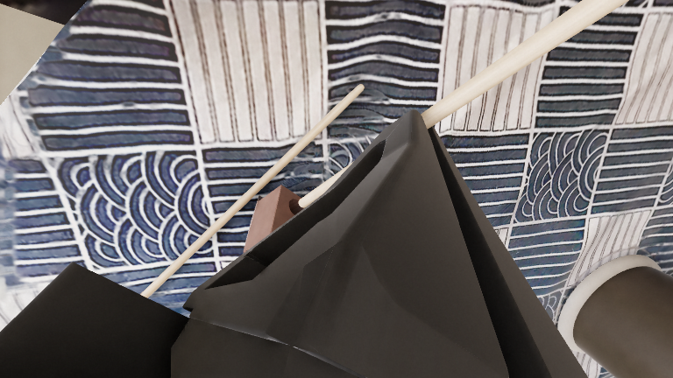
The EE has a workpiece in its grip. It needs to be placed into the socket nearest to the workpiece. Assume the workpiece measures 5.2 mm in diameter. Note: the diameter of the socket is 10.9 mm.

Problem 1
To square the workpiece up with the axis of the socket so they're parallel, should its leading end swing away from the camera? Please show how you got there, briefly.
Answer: If it were straight, the workpiece would be seen about 51° from end-on
It's seen about 35° from end-on
Its back end leans 51 - 35 = 16° towards the camera, so its leading end points away from the camera
So: no
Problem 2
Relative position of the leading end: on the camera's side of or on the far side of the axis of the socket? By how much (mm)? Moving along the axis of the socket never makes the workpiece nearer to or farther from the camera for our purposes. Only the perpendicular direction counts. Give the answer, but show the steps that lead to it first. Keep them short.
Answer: Leading end at (302, 203), socket at (296, 207)
Gap along the axis ≈ 8.3 mm
Pushed straight in, it lands at (292, 209)
Its miss has a component of 4.6 px towards the camera
Scale that way ≈ 1.19 px/mm
Offset = 4.6 / 1.19 = 3.9 mm
So: 3.9 mm to the camera's side
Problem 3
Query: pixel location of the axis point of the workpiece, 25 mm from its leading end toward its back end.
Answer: (328, 186)
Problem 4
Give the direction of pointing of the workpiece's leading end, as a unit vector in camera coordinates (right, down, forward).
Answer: [-0.57, 0.36, 0.74]
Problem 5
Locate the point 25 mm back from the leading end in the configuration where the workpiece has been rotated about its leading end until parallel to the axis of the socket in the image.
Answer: (336, 181)
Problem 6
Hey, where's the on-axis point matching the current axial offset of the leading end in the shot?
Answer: (306, 201)
